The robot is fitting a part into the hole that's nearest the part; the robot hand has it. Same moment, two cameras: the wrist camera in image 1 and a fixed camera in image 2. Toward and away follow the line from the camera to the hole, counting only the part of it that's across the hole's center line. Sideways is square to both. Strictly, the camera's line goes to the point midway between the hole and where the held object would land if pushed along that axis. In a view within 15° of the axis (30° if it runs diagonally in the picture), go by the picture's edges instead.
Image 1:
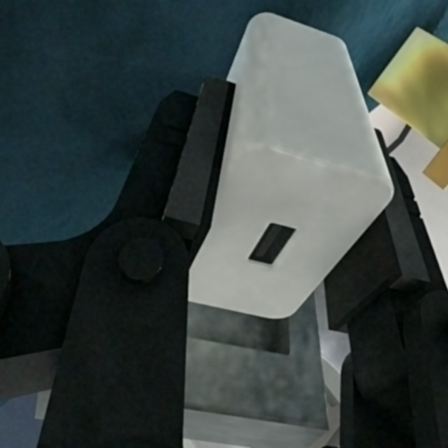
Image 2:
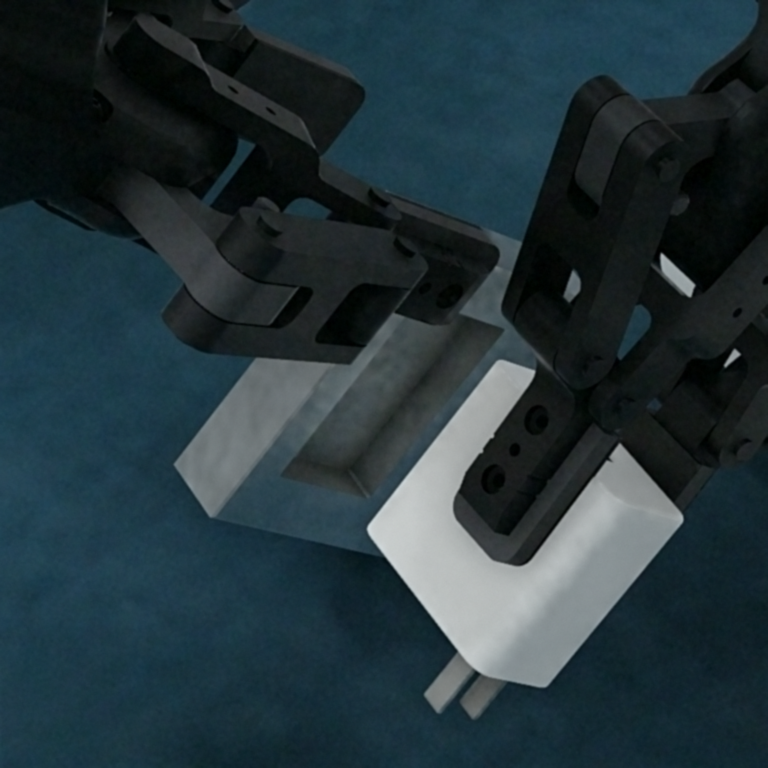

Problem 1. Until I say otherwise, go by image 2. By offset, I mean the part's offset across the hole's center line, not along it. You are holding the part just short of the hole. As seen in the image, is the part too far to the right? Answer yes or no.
Yes

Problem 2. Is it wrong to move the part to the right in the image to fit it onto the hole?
Yes

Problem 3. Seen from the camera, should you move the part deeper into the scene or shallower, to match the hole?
Shallower

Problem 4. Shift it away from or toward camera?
Toward
